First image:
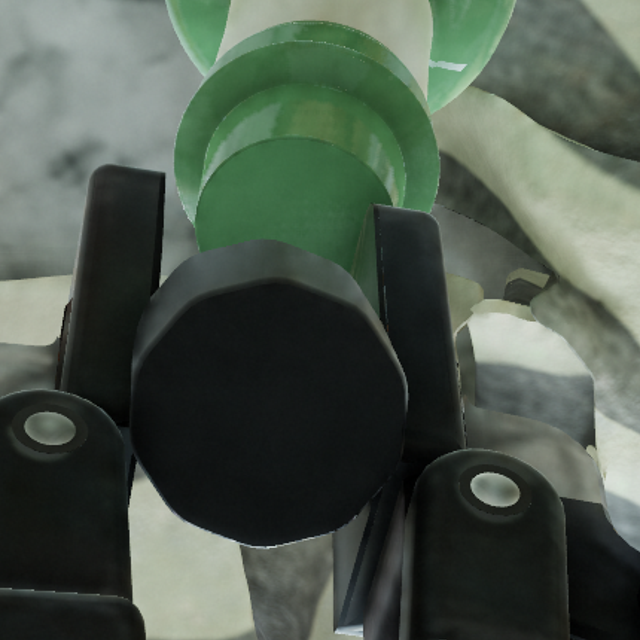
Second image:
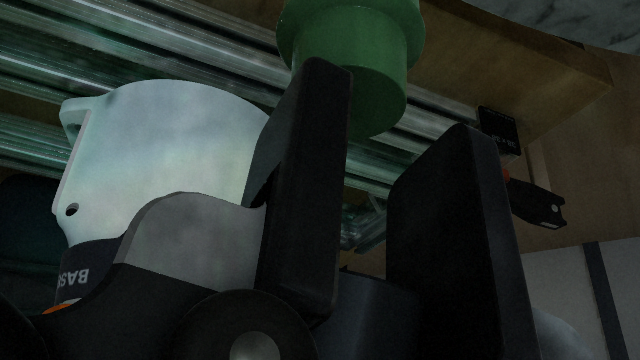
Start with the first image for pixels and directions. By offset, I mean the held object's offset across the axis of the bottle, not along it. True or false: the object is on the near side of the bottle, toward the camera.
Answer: True
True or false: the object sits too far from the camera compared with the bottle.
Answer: False
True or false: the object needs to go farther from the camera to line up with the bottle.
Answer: True
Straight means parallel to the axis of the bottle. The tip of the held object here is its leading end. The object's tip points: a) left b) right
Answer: a
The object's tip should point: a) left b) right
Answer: b
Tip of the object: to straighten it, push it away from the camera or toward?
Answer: Toward
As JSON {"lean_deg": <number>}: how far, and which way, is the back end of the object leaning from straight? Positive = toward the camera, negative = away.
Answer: {"lean_deg": 13}
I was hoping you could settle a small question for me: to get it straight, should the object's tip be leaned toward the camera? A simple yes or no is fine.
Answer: Yes
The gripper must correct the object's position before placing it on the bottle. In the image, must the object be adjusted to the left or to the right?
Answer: To the right
